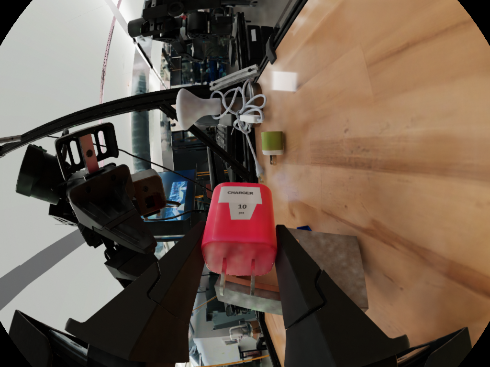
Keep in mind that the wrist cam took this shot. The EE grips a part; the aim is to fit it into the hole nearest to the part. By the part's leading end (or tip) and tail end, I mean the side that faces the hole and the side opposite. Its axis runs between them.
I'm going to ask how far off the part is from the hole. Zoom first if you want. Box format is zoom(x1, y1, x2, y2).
zoom(170, 150, 370, 350)
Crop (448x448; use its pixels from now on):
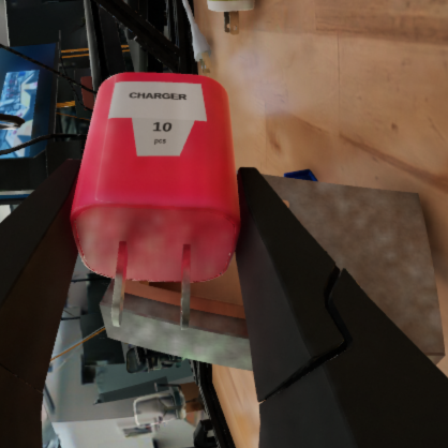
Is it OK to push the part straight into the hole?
Not yet. Swing the part's tail end 2° to the left and 10° away from the viewer, pivoting on its leading end. Twist it 15° clockwise, as seen from its tail end. Shift the part 15.4 mm to the right and 5.0 mm away from the viewer. Then guide it straight in.
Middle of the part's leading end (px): [159, 217]
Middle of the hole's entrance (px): [214, 244]
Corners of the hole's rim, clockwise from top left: [176, 191], [277, 207], [261, 308], [138, 283]
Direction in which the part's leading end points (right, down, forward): [-0.01, 0.78, 0.62]
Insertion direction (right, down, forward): [0.01, 0.88, 0.47]
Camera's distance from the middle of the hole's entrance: 13.1 cm
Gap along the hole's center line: 16.7 mm
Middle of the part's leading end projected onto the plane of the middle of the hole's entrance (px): [160, 256]
